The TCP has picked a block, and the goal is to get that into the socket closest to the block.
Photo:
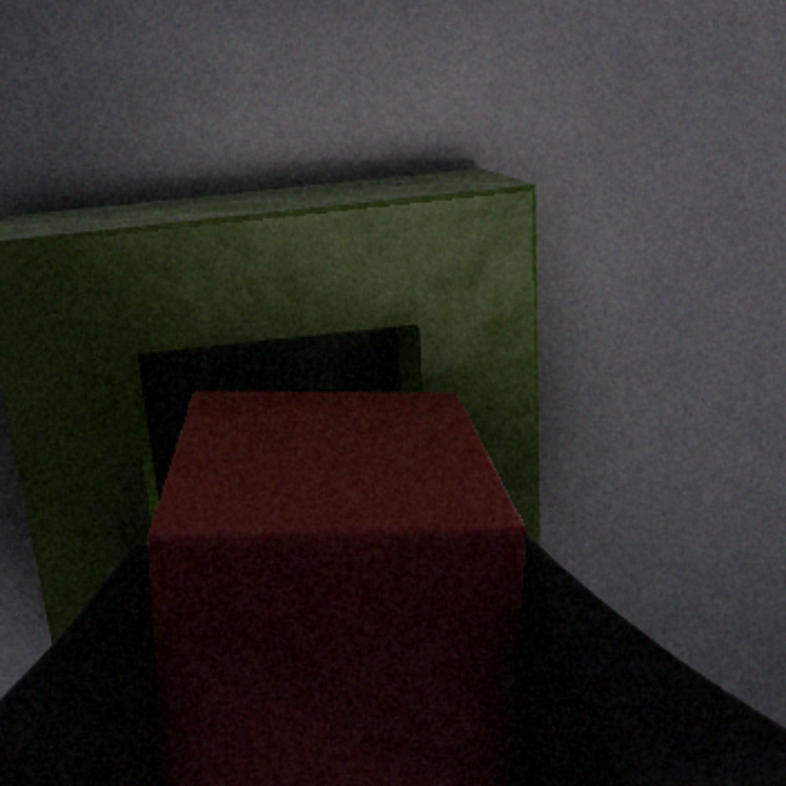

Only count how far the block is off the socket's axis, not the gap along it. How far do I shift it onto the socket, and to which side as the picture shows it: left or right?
3.8 mm to the left

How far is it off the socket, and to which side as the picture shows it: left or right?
3.8 mm to the right

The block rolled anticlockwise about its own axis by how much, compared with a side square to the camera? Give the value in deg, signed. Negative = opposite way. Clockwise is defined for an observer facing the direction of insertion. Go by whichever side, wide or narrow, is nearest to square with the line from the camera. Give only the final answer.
-3.9

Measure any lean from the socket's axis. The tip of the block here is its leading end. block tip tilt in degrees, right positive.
6.9

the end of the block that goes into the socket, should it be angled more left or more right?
left

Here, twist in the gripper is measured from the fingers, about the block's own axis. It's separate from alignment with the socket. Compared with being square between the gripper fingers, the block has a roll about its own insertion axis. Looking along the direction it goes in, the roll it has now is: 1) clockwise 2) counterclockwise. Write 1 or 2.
1

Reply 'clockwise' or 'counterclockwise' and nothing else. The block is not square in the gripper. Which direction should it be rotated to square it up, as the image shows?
counterclockwise

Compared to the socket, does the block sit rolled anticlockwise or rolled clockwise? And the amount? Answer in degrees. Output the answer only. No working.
clockwise, 4.7°

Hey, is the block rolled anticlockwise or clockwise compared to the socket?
clockwise

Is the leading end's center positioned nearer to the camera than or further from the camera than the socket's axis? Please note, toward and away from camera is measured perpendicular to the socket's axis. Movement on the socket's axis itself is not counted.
further

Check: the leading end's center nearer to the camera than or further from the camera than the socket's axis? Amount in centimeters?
further, 0.57 cm
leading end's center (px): [326, 509]
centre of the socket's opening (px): [289, 471]
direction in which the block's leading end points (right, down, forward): [-0.04, -0.27, 0.96]
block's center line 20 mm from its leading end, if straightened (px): [349, 581]
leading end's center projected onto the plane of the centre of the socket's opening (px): [321, 494]
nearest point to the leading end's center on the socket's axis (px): [293, 485]
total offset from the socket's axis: 0.69 cm
